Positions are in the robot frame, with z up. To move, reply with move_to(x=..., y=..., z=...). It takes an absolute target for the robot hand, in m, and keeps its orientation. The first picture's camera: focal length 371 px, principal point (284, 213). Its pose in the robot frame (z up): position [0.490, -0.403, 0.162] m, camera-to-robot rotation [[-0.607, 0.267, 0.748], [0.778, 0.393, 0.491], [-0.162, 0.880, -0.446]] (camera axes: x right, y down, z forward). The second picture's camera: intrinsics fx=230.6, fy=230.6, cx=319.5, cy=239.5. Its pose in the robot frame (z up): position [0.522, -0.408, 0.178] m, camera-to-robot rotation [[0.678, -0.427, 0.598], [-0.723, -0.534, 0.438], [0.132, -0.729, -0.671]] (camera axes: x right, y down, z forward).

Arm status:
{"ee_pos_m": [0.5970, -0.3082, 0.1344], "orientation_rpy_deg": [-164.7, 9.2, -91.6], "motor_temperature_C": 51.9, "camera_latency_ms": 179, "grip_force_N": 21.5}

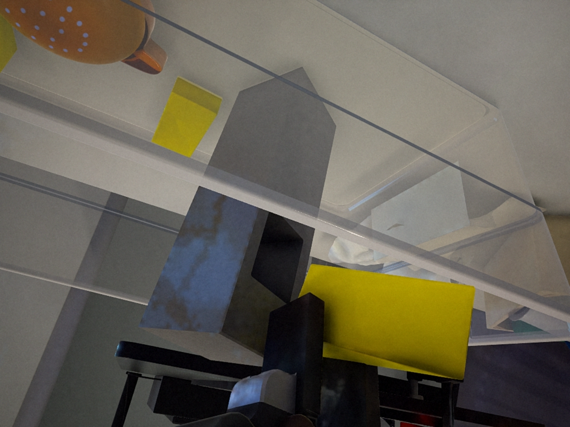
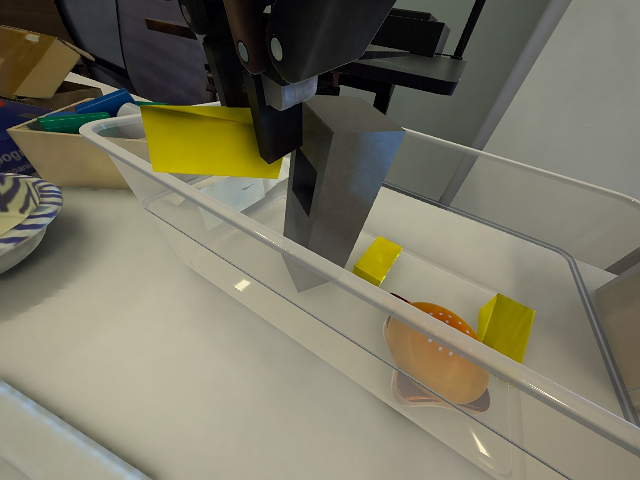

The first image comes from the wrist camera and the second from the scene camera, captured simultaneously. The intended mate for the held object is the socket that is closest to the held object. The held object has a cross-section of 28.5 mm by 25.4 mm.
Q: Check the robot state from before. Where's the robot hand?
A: [0.5970, -0.3082, 0.1344]
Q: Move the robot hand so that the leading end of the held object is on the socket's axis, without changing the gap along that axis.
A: move_to(x=0.5939, y=-0.3164, z=0.1140)
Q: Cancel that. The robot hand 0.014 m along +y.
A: move_to(x=0.5970, y=-0.2942, z=0.1344)
